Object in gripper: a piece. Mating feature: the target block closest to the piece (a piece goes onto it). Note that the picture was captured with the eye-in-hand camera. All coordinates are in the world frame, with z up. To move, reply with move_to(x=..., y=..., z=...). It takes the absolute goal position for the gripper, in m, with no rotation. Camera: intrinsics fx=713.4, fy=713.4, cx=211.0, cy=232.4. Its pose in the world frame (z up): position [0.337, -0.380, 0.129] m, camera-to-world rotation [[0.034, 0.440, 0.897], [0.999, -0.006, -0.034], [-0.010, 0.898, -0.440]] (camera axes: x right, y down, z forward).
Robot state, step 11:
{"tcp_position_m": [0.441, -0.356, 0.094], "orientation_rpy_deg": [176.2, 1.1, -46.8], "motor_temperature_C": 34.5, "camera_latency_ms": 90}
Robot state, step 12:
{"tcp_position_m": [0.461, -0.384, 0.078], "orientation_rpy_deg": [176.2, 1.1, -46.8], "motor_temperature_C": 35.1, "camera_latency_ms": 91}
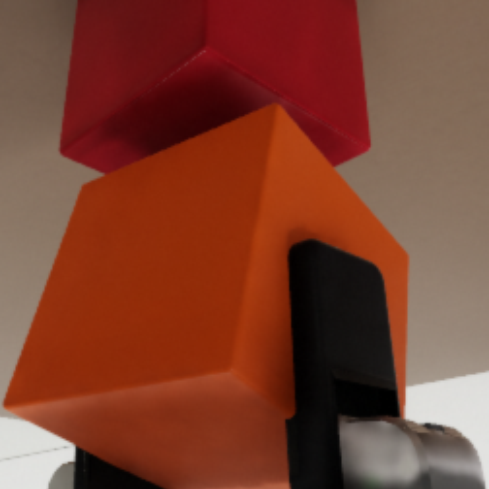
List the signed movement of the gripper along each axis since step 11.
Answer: [0.020, -0.028, -0.016]
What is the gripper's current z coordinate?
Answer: 0.078
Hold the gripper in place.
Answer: move_to(x=0.461, y=-0.384, z=0.078)
